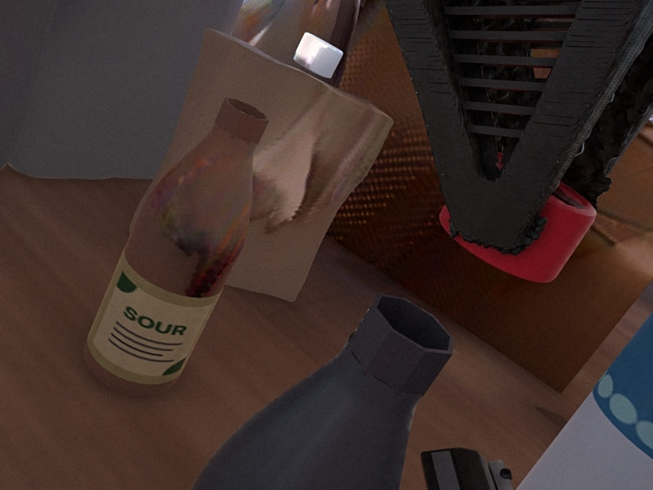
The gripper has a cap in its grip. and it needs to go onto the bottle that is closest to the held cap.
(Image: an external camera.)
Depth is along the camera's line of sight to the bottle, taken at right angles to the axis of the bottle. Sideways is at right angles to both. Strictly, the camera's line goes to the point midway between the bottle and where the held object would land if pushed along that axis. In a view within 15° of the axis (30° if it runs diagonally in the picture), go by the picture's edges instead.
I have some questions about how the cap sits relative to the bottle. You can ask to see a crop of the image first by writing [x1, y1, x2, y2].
[280, 170, 600, 490]
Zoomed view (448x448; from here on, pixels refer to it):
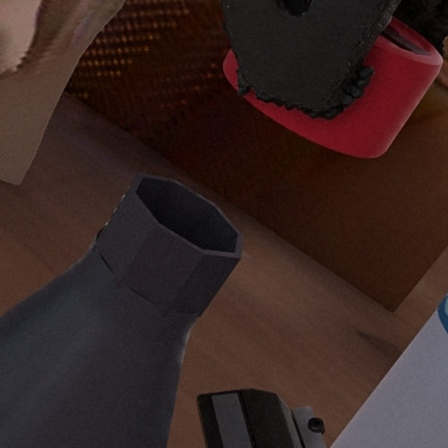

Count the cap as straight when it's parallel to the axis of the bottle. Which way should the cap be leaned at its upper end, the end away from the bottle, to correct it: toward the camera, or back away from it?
Back away from it

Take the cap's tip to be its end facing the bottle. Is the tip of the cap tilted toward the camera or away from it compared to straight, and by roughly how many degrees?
Away from the camera, 4°

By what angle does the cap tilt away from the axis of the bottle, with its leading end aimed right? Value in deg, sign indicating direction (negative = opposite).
+2

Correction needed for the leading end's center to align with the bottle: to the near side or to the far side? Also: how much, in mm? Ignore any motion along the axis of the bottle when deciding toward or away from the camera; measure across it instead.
2.8 mm to the far side

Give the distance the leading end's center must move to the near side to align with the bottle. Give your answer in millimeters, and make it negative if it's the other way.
-2.8
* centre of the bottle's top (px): (187, 213)
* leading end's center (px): (302, 105)
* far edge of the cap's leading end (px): (313, 85)
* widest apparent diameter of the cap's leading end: 185 px
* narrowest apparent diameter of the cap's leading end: 52 px
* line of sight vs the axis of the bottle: 68 degrees
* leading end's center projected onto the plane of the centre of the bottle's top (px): (213, 237)
